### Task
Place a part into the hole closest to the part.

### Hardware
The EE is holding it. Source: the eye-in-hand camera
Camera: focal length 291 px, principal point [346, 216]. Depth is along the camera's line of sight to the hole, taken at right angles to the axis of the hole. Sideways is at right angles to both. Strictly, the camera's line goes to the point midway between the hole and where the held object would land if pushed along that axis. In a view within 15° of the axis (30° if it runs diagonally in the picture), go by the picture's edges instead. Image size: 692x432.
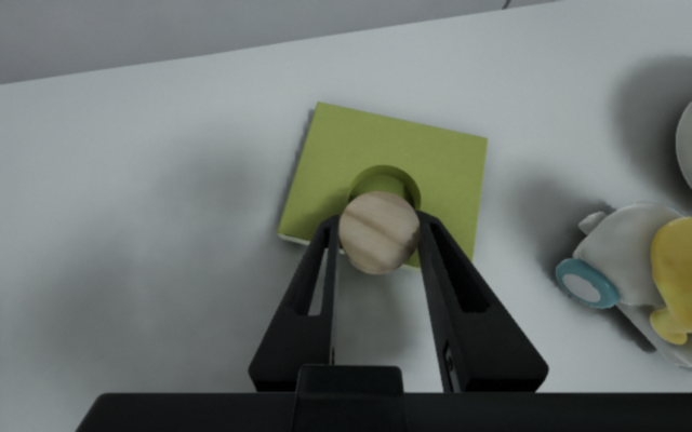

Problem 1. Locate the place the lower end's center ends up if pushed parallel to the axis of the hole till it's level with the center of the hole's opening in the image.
[374, 242]
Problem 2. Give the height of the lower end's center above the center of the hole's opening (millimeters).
6.7 mm
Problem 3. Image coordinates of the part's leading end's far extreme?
[390, 209]
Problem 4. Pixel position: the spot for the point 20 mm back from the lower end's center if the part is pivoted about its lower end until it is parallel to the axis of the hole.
[382, 230]
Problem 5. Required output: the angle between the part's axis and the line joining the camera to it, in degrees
11°
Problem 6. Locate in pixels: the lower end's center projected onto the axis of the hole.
[386, 194]
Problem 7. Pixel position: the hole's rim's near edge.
[368, 230]
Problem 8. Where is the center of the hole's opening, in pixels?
[384, 198]
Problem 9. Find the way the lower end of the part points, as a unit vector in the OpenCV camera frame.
[0.05, 0.27, 0.96]
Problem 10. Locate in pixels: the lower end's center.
[376, 239]
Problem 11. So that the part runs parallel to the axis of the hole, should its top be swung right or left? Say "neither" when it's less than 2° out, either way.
Right
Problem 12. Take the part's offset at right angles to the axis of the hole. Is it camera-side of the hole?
Yes.
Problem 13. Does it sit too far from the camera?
No.
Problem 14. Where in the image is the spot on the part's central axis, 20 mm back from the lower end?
[378, 229]
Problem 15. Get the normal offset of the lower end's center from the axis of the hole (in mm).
22.6 mm
